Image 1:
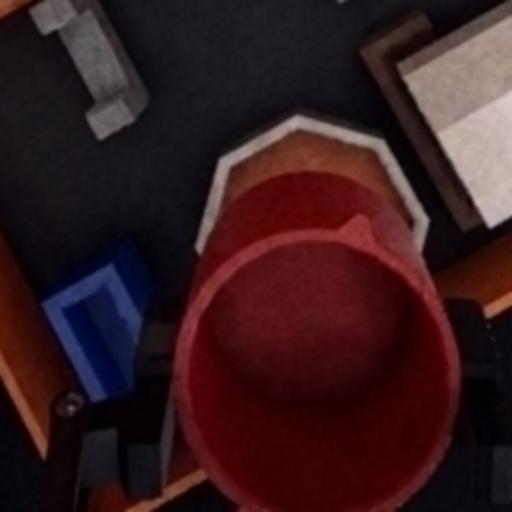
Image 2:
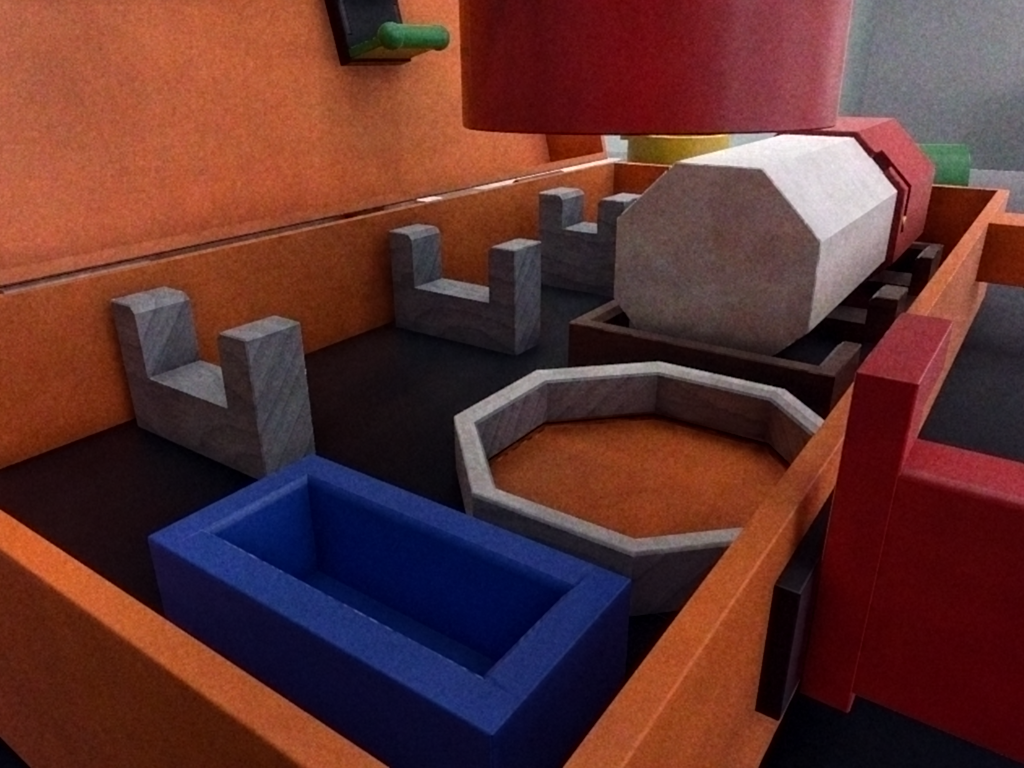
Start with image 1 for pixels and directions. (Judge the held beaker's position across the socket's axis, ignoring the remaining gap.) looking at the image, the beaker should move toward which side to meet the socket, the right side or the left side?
the right side
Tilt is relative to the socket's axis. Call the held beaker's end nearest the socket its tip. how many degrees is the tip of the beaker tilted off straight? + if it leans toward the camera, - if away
-1.7°
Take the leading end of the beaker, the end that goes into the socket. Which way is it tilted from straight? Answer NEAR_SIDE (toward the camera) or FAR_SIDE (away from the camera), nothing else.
FAR_SIDE
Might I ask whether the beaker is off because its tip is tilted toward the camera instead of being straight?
No
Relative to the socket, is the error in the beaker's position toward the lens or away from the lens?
Toward the lens
